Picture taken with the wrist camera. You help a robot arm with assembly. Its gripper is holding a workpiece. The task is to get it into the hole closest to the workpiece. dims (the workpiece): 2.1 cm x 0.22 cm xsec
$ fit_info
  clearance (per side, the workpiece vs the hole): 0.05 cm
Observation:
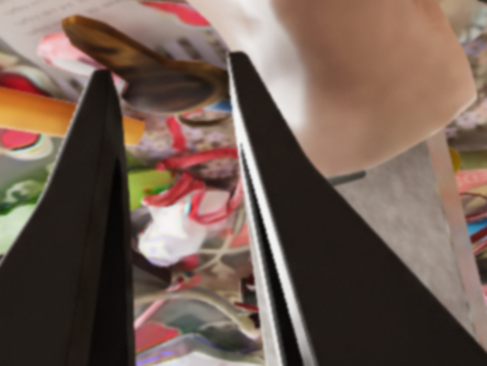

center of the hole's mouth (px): (328, 181)
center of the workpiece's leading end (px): (228, 120)
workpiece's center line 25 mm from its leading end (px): (169, 84)
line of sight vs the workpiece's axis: 31 deg
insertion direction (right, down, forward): [0.35, 0.39, 0.85]
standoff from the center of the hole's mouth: 54.9 mm
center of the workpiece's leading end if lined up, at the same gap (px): (246, 129)
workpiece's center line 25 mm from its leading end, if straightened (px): (171, 84)
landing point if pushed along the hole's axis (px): (313, 174)

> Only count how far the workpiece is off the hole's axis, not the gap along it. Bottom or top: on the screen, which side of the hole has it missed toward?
top

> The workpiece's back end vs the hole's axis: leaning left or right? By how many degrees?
1 deg left

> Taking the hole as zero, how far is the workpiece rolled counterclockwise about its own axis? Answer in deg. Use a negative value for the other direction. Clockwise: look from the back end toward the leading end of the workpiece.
1
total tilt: 1 deg
